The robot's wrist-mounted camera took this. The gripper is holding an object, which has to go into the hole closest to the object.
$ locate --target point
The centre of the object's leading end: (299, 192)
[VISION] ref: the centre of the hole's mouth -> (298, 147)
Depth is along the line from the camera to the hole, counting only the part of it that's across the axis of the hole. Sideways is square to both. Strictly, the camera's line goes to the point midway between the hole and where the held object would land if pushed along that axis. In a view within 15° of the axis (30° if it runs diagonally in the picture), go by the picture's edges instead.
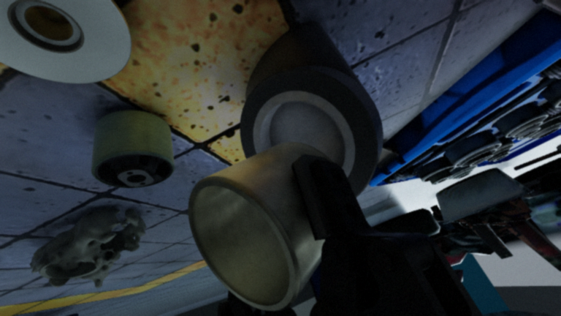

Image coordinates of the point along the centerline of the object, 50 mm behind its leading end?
(249, 234)
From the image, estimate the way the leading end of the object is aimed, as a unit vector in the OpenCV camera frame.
[0.57, -0.31, 0.76]
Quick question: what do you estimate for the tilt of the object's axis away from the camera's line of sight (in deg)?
41°
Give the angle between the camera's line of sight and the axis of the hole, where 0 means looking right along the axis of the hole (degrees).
33°
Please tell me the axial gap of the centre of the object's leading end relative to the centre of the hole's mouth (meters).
0.029 m
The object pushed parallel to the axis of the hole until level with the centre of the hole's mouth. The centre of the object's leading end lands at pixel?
(315, 172)
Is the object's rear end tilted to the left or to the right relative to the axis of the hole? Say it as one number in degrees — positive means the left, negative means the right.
+7
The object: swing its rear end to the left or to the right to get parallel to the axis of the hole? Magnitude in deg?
Right, 7°
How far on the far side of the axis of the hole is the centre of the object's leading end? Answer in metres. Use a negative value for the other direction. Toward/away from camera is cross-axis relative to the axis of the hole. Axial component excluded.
+0.006
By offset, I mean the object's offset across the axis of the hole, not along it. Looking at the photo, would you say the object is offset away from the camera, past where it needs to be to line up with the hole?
Yes
